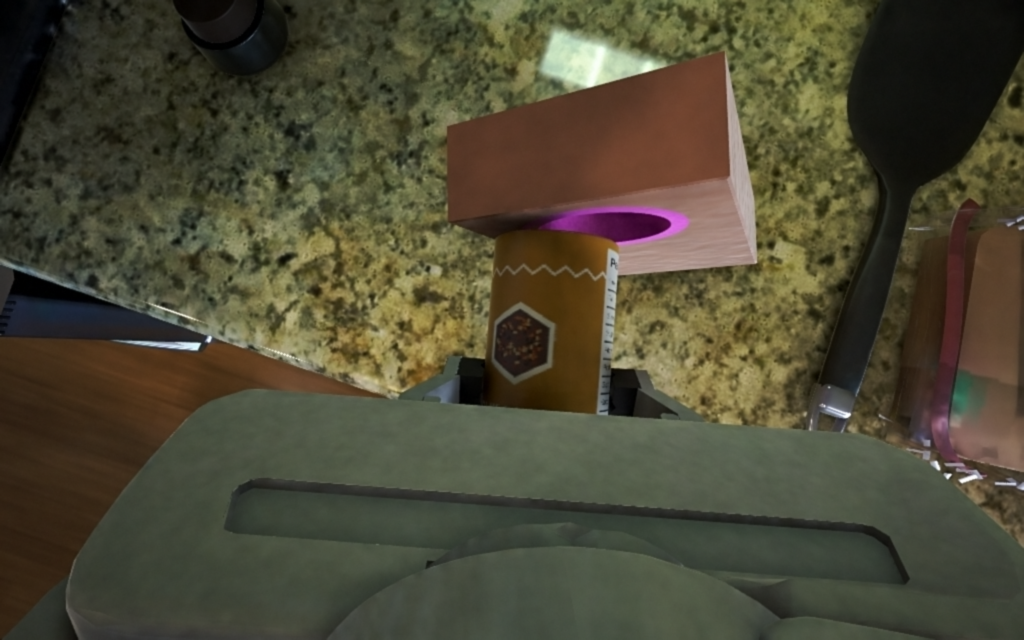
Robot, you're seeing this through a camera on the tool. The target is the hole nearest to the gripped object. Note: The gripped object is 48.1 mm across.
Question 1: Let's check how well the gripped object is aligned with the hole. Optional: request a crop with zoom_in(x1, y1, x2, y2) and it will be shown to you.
zoom_in(420, 160, 800, 540)
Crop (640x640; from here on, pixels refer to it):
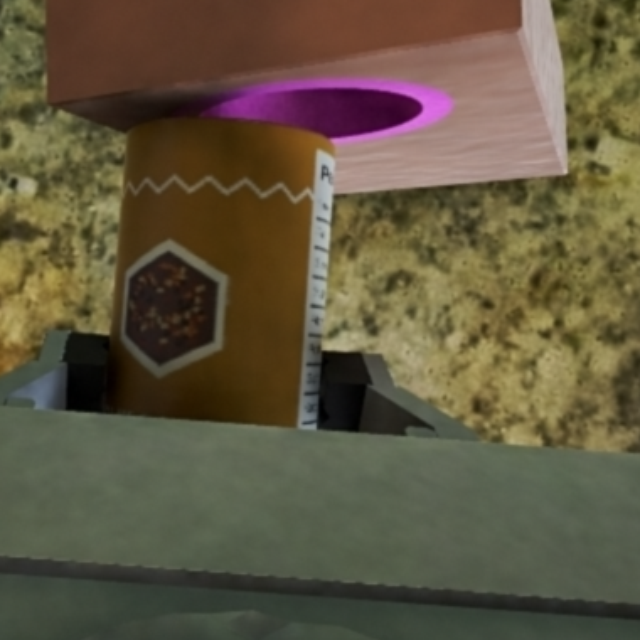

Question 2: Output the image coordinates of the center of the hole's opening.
(307, 118)

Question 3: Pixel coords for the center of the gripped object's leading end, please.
(230, 142)

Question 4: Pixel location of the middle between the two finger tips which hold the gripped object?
(211, 365)

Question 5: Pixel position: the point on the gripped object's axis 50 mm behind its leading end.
(213, 358)

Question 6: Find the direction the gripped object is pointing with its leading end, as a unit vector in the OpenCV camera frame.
[0.08, -0.99, 0.06]

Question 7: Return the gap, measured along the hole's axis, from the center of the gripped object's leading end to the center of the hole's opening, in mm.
6 mm

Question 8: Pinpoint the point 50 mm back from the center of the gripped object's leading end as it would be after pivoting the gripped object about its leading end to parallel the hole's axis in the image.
(234, 358)

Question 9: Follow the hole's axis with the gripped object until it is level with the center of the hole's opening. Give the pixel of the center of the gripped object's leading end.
(229, 116)

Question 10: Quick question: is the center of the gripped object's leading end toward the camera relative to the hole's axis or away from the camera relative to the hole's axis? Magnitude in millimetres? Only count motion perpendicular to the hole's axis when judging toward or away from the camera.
toward, 5 mm

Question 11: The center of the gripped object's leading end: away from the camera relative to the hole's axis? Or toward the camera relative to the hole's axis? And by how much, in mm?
toward, 5 mm

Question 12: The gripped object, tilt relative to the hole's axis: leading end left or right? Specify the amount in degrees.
right, 5°

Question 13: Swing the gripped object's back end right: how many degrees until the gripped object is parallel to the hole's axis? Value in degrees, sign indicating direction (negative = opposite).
+5
